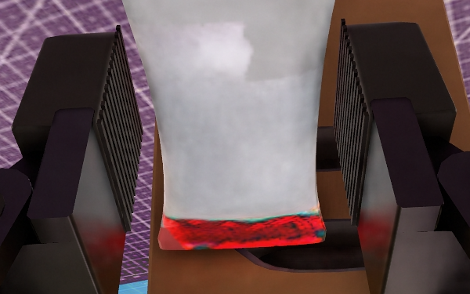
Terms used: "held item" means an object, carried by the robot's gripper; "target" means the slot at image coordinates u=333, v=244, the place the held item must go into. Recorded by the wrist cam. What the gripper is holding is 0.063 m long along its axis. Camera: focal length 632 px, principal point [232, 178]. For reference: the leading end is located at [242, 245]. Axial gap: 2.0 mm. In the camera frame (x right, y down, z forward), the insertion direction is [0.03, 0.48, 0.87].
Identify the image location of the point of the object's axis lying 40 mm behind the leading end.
[231, 59]

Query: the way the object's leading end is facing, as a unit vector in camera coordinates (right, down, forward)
[0.04, 0.63, 0.77]

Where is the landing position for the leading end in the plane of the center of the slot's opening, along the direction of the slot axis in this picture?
[242, 250]

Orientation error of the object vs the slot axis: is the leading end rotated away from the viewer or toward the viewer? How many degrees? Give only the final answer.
toward, 10 degrees

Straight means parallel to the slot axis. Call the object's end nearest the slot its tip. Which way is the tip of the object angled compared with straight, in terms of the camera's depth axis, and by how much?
Toward the camera, 10°

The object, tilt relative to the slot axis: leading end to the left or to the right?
right

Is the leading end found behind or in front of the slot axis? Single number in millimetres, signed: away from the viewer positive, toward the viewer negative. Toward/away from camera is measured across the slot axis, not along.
-3.2

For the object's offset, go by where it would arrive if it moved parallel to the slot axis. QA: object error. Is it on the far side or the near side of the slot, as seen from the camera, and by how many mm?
Near side, 3.2 mm
